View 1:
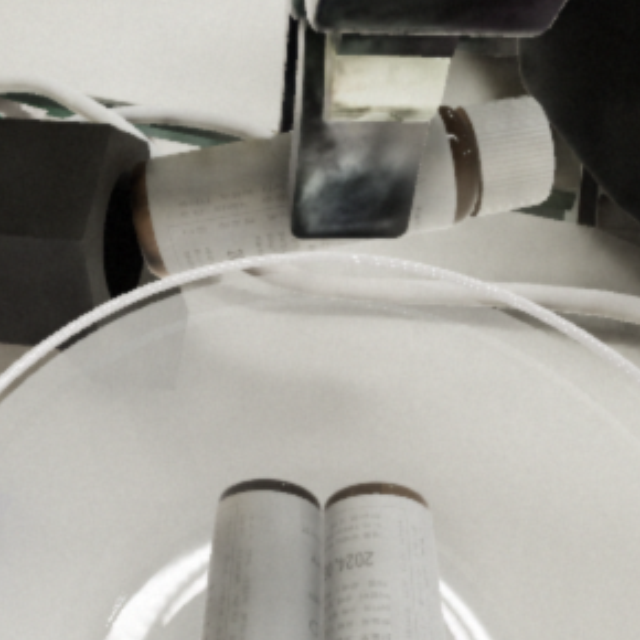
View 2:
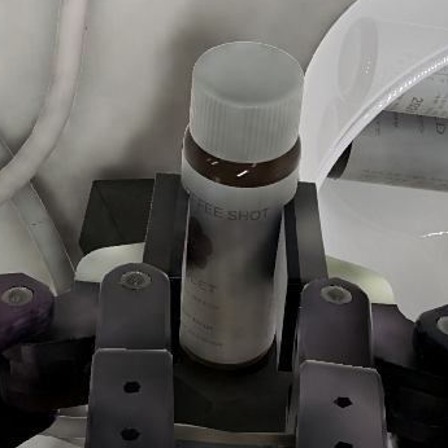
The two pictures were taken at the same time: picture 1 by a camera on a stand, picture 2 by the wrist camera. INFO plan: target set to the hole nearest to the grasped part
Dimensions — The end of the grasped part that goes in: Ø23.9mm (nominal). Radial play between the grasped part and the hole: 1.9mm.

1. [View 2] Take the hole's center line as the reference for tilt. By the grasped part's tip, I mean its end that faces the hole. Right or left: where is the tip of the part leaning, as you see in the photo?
right

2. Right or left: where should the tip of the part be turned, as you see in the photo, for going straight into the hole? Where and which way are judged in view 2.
left

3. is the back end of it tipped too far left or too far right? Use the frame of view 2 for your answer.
left

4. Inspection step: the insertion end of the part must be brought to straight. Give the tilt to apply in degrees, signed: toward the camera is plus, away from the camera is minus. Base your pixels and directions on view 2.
12°

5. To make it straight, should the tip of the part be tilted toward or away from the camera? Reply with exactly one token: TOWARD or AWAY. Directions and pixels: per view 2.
TOWARD

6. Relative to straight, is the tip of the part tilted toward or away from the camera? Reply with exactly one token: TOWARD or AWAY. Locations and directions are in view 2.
AWAY

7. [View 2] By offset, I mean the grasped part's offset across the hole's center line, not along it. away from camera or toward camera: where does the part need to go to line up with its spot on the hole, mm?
away from camera, 4 mm
